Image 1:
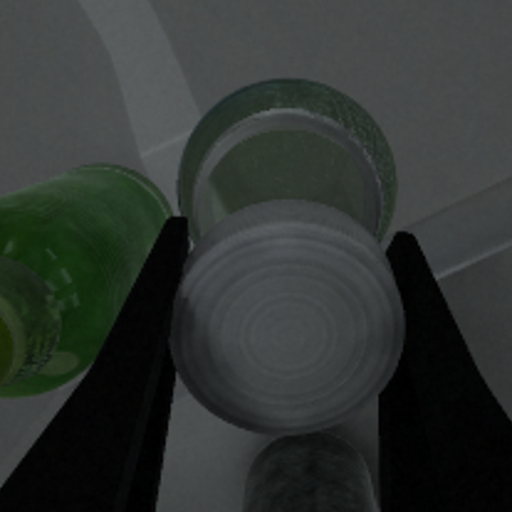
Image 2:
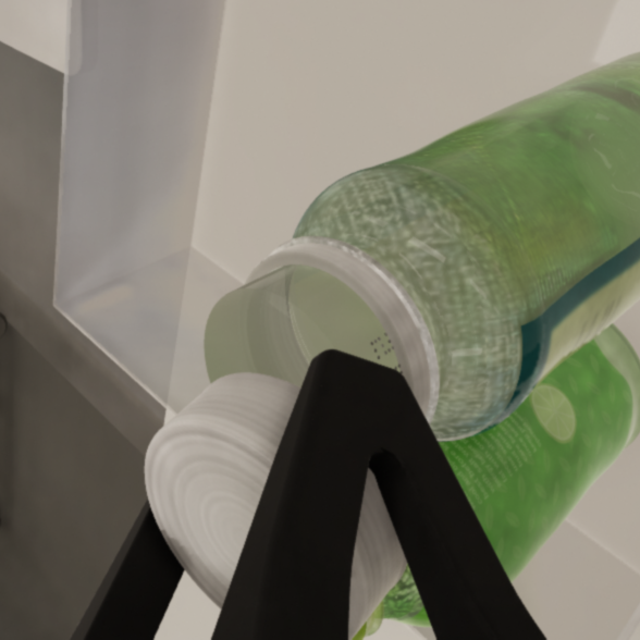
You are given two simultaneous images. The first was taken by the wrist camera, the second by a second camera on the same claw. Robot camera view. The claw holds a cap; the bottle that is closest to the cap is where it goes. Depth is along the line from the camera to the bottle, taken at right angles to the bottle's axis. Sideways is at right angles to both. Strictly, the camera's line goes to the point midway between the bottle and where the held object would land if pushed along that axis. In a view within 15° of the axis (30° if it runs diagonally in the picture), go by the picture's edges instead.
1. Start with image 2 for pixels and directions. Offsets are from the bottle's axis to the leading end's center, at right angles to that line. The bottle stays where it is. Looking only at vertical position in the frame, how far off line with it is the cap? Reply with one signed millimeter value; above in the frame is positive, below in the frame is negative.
-14.3 mm
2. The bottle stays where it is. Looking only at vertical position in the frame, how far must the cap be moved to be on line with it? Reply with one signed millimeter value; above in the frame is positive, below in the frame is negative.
+14.3 mm
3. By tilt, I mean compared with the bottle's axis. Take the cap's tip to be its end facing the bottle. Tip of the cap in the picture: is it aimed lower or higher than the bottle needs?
higher
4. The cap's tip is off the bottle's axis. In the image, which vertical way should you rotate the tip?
Down
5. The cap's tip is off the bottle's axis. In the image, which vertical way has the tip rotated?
Up
